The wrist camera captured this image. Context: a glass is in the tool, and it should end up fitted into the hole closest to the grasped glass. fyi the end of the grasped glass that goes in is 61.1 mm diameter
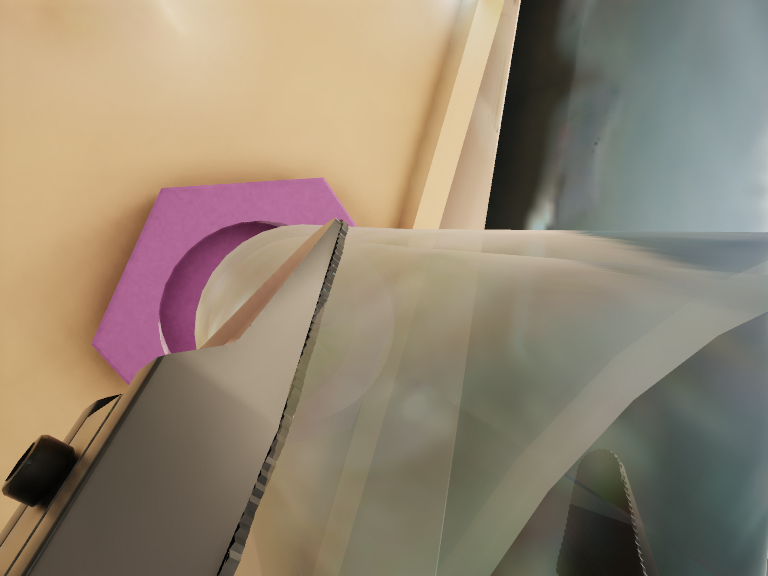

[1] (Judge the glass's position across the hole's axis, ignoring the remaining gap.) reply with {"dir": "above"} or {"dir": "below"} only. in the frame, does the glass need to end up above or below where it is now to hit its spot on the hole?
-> {"dir": "below"}

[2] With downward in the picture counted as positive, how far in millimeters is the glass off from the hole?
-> -1 mm

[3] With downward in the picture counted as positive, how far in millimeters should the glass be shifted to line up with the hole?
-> +1 mm

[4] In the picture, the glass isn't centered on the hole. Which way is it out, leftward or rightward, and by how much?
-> Rightward, 7 mm

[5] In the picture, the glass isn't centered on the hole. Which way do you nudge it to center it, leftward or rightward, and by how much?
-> Leftward, 7 mm

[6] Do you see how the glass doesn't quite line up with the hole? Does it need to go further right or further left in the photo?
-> It needs to go further left.

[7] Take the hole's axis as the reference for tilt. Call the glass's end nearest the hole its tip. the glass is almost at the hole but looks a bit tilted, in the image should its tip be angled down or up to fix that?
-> its tip should be angled down.
